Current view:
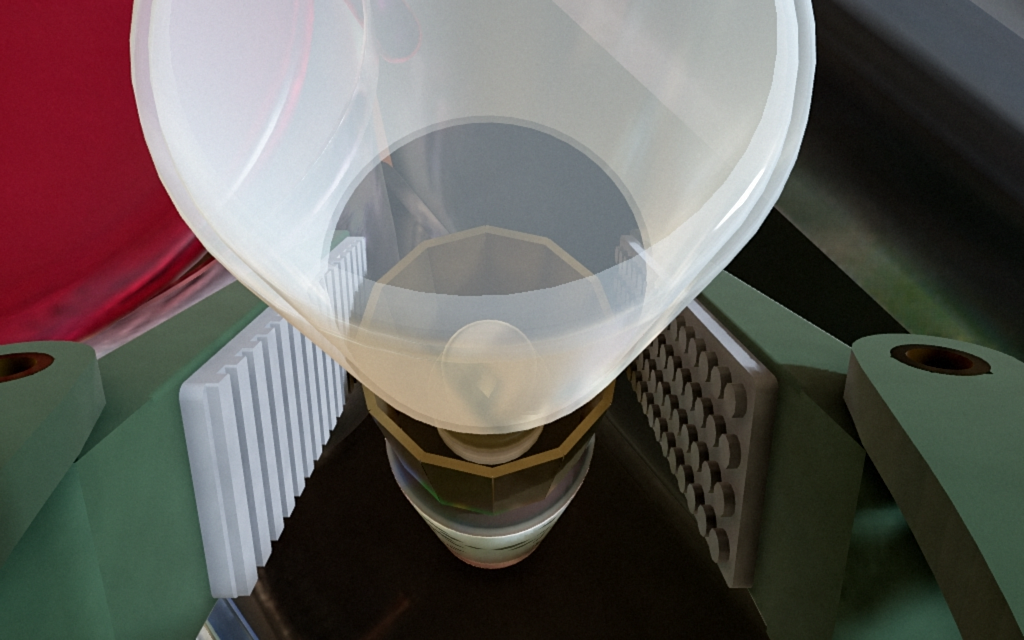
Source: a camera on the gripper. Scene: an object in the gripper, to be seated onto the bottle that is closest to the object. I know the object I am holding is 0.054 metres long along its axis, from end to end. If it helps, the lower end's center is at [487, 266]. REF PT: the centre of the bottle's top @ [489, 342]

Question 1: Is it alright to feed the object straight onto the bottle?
No. Swing the object's top 10° away from the camera, pivoting on its lower end. Move the object 7.3 mm toward the camera. Then push it straight on.
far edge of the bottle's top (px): [487, 226]
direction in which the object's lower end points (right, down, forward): [-0.02, 0.24, 0.97]
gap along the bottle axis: 11.1 mm
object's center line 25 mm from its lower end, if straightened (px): [486, 157]
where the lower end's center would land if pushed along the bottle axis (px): [488, 299]
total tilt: 10°
